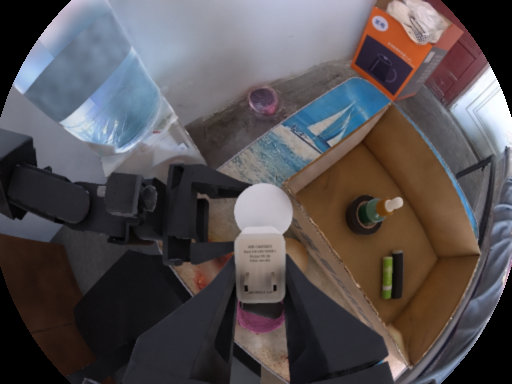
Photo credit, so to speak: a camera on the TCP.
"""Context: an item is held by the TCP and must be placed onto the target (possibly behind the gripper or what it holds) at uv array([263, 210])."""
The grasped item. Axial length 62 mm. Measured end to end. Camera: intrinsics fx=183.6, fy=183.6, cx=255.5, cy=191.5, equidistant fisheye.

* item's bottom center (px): (260, 251)
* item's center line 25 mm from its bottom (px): (260, 259)
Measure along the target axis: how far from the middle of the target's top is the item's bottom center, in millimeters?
Hard to tell from nearly end-on: roughly 5 to 22 mm. A side view would settle it.
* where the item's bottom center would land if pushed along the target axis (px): (260, 251)
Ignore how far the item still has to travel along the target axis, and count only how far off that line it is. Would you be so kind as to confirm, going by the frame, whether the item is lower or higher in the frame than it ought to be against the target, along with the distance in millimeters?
Lower, 34.0 mm
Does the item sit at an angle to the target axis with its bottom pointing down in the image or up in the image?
up
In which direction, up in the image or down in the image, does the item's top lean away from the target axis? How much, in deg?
9° down
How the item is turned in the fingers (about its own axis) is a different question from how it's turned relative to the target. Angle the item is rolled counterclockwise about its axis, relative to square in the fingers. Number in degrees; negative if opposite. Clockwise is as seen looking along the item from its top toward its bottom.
1
